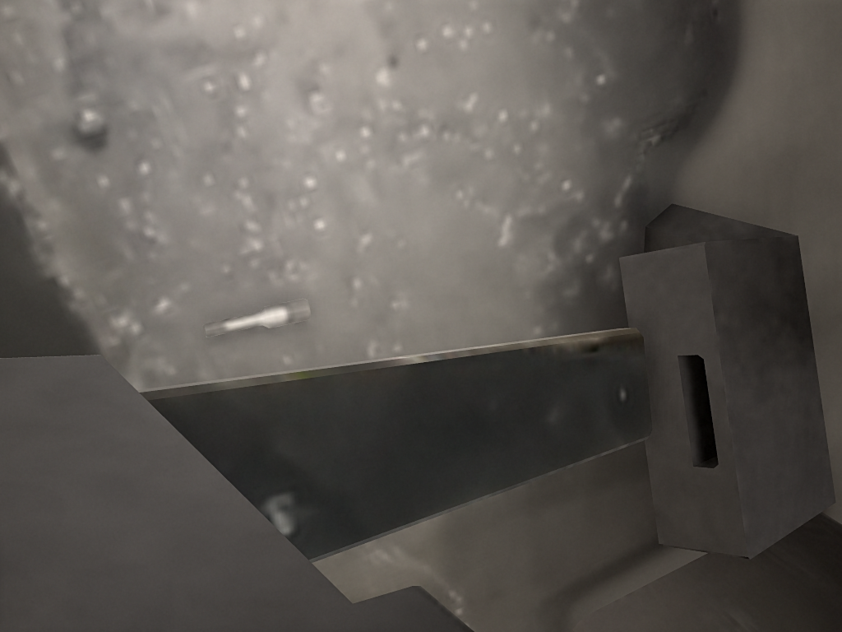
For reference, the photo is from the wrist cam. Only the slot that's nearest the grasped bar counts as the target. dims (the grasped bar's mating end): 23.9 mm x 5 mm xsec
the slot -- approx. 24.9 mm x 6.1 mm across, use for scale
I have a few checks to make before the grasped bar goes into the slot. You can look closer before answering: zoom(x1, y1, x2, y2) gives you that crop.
zoom(290, 130, 770, 610)
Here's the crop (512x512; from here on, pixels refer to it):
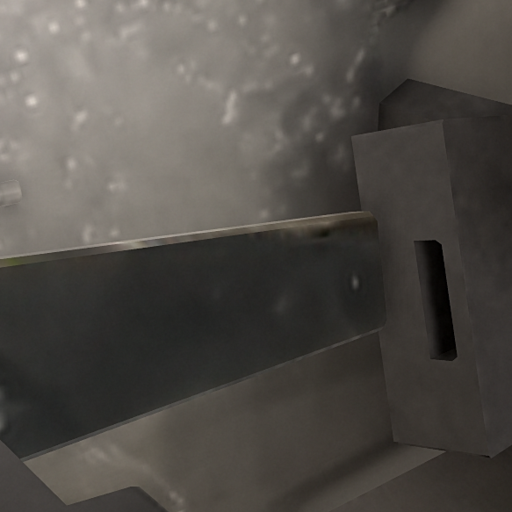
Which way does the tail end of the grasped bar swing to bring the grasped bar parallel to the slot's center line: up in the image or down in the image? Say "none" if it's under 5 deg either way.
none
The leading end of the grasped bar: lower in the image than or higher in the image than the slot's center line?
Higher
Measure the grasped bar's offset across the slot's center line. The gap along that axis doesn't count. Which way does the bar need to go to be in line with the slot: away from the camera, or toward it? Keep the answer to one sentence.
It needs to go toward the camera.
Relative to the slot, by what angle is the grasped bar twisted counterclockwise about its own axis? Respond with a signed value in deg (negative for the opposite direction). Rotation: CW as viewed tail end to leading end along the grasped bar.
-2
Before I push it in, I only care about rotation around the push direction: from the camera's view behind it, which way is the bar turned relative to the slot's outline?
Clockwise
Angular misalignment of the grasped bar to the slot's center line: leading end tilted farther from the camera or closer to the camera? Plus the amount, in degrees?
0 deg
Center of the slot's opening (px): (435, 300)
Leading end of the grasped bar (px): (373, 267)
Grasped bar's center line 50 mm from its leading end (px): (192, 314)
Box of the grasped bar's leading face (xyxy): [356, 210, 391, 325]
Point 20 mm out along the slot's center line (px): (381, 319)
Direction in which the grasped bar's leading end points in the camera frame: [0.75, -0.09, 0.65]
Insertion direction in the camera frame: [0.75, -0.10, 0.65]
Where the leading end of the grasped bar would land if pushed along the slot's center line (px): (415, 256)
